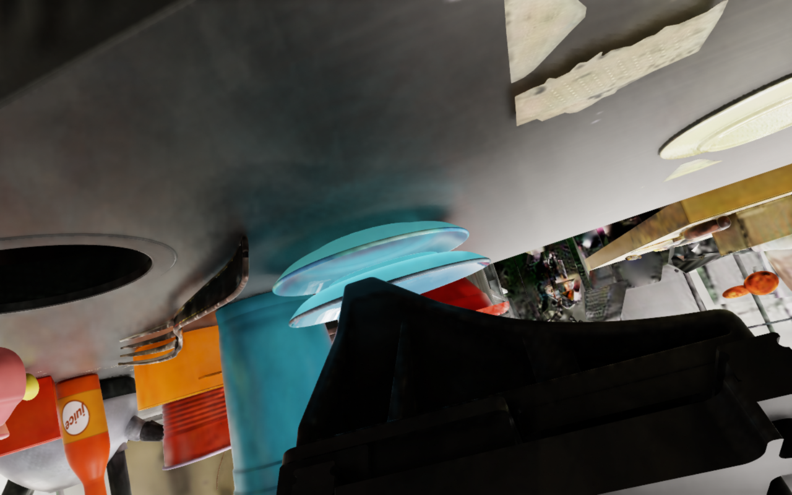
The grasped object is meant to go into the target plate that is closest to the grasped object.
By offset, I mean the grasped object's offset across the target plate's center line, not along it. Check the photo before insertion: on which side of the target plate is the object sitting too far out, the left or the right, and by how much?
The right, 4.3 mm

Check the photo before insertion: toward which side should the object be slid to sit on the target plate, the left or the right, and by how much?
The left, 4.3 mm
